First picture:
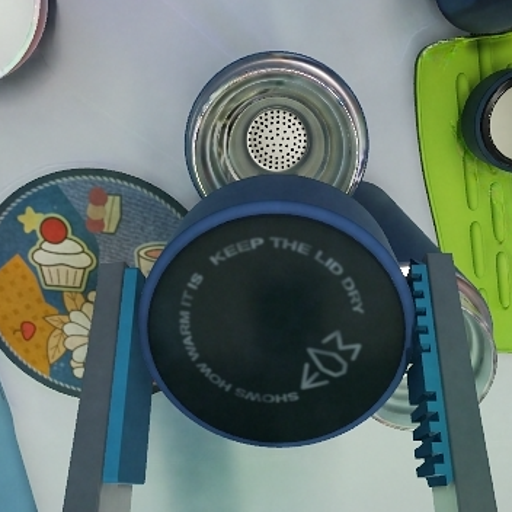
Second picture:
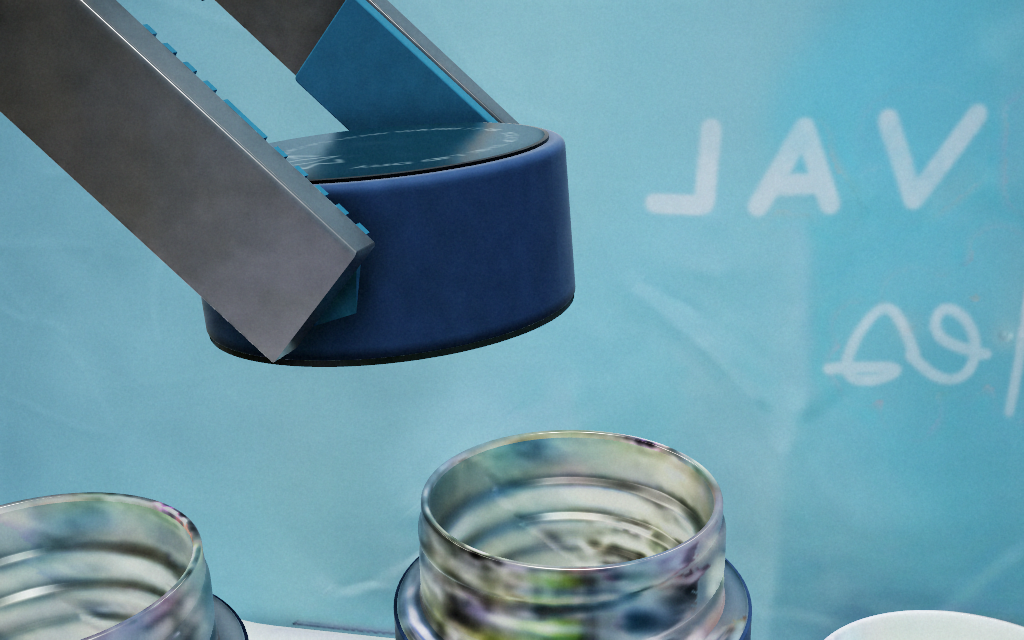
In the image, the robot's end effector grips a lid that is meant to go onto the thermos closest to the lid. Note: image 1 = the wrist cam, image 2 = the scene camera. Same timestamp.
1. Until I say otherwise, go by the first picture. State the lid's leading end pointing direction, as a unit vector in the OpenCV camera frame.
[0.04, -0.35, 0.94]
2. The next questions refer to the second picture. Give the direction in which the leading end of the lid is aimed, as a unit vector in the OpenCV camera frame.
[0.08, 0.96, 0.28]
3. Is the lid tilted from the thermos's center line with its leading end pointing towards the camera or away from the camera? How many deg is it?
3° towards
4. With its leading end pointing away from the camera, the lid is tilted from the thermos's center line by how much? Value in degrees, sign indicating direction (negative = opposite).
-3
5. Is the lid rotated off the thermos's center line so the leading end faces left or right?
right
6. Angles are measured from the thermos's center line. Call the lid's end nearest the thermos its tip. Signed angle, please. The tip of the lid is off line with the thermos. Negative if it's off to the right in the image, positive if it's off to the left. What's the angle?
-4°
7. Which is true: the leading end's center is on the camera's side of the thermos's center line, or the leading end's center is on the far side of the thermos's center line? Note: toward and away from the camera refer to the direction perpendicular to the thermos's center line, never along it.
far side
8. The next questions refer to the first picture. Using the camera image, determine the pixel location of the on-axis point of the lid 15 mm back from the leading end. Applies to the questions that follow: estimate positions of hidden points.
[276, 312]
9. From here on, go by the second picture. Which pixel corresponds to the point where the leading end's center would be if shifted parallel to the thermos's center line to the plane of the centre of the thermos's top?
[402, 465]
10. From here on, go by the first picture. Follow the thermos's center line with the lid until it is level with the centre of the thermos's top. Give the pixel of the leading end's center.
[279, 255]
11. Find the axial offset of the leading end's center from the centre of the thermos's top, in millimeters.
30
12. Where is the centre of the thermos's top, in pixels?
[275, 155]
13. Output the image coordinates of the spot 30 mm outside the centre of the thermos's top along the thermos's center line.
[273, 169]
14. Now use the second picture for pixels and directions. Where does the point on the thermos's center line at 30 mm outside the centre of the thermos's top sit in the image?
[570, 327]
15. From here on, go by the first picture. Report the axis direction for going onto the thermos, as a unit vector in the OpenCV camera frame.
[0.03, -0.28, 0.96]
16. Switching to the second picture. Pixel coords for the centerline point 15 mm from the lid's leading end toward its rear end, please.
[383, 222]
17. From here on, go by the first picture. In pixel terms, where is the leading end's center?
[278, 287]
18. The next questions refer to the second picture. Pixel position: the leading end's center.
[393, 306]
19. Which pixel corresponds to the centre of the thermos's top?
[571, 490]
